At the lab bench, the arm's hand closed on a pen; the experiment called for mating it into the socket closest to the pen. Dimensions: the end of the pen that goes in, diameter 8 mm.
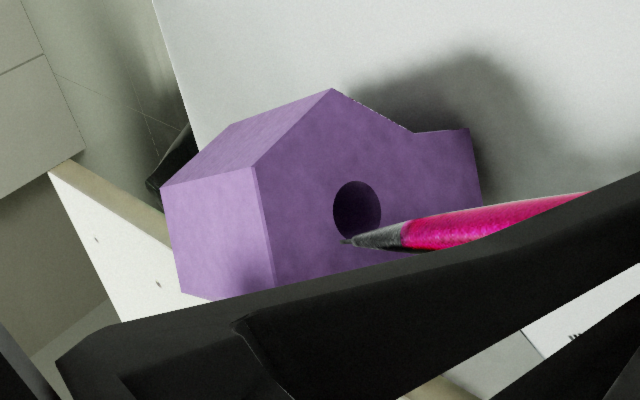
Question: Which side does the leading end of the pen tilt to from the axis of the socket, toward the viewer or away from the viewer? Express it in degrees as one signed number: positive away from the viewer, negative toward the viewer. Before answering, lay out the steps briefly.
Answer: If it were straight, the pen would be seen about 38° from end-on
It's seen about 39° from end-on
Its back end leans 39 - 38 = 1° away from the viewer, so its leading end points toward the viewer
Answer: -1
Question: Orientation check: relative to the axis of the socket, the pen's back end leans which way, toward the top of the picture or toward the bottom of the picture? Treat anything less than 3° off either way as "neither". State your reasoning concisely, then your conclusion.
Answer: Leading end at (341, 242)
30 mm back along its center line: (450, 234)
If it were straight, that would be at (447, 238)
The difference has a component of 4.4 px toward the top of the picture
At about 5.78 px/mm, that's 4.4 / 5.78 = 0.8 mm
Its back end leans asin(0.8 / 30) = 2° that way, so its leading end points toward the bottom of the picture
Answer: neither
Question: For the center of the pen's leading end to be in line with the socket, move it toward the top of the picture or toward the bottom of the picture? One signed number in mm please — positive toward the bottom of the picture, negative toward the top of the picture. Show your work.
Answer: Leading end at (341, 242), socket at (357, 211)
Gap along the axis ≈ 0.8 mm
Pushed straight in, it lands at (338, 242)
Its miss has a component of 29.1 px toward the bottom of the picture
Scale that way ≈ 4.65 px/mm
Offset = 29.1 / 4.65 = 6.3 mm
Answer: -6.3
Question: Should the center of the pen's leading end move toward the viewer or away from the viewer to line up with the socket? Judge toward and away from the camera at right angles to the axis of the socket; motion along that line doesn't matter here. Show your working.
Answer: Leading end at (341, 242), socket at (357, 211)
Gap along the axis ≈ 0.8 mm
Pushed straight in, it lands at (338, 242)
Its miss has a component of 20.7 px toward the viewer
Scale that way ≈ 3.64 px/mm
Offset = 20.7 / 3.64 = 5.7 mm
Answer: away
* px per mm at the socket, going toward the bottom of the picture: 4.6
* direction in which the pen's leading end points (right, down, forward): [-0.60, 0.10, 0.79]
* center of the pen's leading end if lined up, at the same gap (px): (360, 211)
